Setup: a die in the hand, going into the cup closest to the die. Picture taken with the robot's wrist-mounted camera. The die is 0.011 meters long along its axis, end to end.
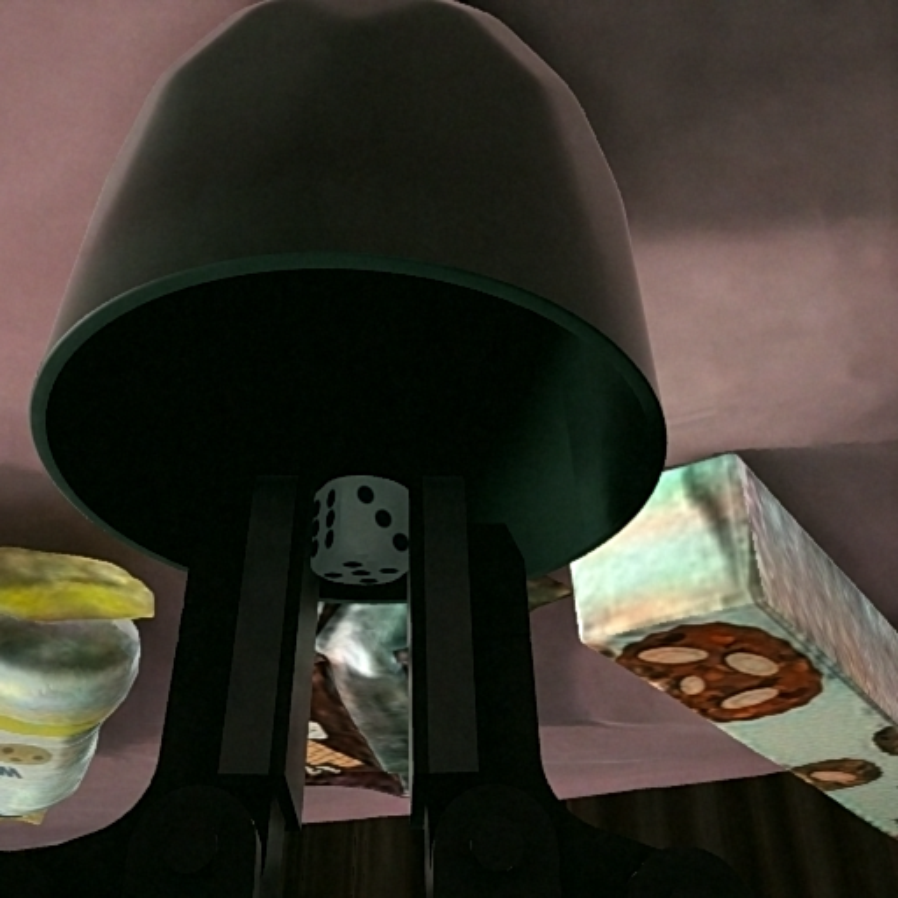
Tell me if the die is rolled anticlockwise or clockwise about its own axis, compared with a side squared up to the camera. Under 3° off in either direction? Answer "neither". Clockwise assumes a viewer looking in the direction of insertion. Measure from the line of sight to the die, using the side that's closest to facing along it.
Clockwise
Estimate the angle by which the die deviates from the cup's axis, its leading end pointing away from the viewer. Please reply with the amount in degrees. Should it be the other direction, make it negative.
-10
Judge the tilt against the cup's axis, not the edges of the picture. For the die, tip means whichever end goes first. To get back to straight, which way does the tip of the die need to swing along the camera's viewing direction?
Away from the camera
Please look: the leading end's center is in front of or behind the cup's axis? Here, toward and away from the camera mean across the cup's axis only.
Behind
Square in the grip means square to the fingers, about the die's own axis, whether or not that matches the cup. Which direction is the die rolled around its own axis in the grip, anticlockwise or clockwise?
Clockwise
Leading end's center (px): [363, 490]
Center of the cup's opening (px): [354, 473]
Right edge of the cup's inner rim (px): [641, 489]
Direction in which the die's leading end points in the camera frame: [-0.01, -0.92, 0.40]
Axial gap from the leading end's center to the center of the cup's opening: 1.8 mm
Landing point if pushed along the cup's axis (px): [363, 478]
